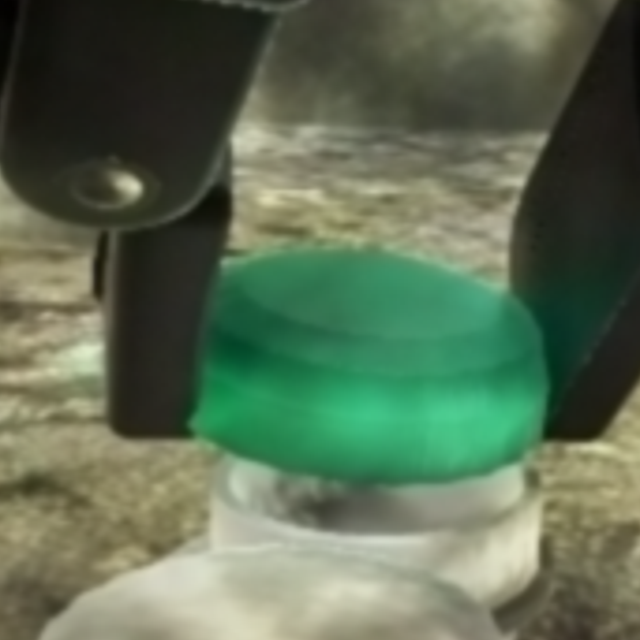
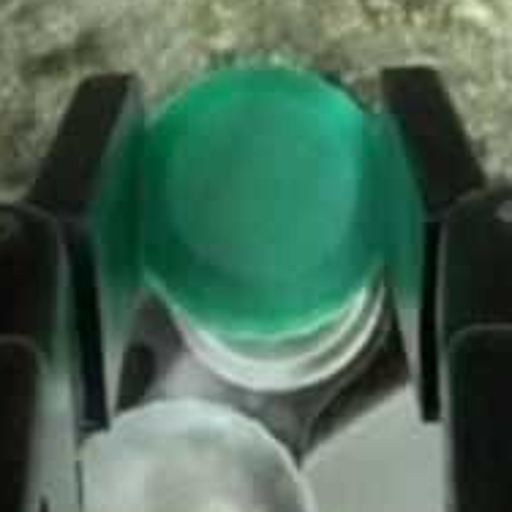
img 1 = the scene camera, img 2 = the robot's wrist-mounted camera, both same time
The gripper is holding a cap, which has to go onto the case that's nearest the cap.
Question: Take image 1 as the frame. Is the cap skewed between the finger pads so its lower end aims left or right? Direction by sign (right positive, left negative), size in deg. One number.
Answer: -1
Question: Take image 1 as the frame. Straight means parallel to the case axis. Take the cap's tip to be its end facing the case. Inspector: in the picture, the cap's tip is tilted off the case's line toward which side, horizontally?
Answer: Left
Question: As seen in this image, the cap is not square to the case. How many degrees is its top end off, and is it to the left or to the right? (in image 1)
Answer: 6 degrees, to the right
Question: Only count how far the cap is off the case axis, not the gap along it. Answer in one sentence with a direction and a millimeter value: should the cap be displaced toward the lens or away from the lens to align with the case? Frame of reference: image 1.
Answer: It should be displaced 5.5 mm toward the lens.
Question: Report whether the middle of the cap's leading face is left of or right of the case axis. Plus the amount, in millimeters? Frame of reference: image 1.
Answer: Left, 1.8 mm
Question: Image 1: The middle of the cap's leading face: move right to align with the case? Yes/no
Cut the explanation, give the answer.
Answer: Yes
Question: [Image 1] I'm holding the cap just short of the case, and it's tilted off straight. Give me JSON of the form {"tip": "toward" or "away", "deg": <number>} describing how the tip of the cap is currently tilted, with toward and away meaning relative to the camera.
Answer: {"tip": "away", "deg": 3}
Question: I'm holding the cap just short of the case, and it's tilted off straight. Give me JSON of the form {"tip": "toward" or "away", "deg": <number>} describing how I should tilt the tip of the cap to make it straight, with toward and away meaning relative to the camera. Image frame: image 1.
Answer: {"tip": "toward", "deg": 3}
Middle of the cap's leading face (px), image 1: [357, 404]
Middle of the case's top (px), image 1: [378, 473]
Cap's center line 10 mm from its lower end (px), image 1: [371, 294]
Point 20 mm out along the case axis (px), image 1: [381, 238]
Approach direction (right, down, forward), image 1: [-0.05, 0.95, 0.30]
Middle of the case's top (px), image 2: [272, 260]
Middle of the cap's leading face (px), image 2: [260, 203]
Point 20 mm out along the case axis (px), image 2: [256, 207]
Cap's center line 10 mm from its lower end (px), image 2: [260, 180]
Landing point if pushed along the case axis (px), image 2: [263, 214]
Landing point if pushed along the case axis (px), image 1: [356, 449]
